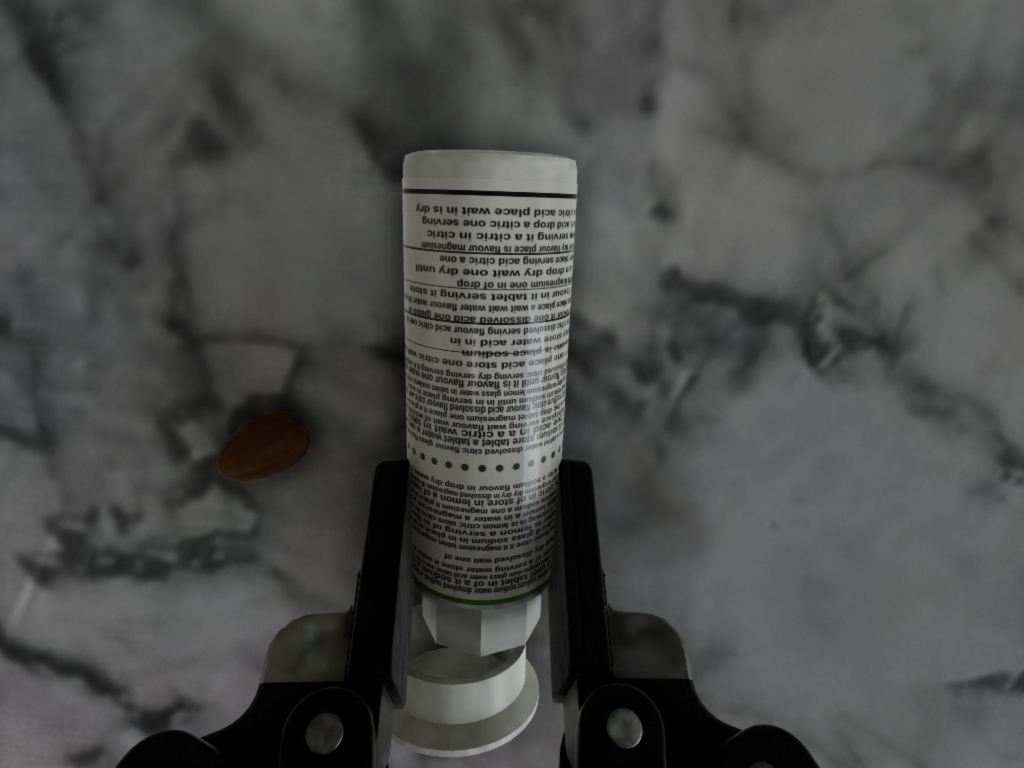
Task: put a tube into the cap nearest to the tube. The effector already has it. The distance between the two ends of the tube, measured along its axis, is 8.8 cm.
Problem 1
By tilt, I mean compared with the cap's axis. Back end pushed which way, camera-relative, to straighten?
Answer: Away from the camera.

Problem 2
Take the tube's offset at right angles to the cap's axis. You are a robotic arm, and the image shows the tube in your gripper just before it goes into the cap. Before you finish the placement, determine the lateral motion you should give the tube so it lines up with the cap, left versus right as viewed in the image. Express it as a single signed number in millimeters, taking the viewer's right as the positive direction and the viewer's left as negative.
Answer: -5.1 mm
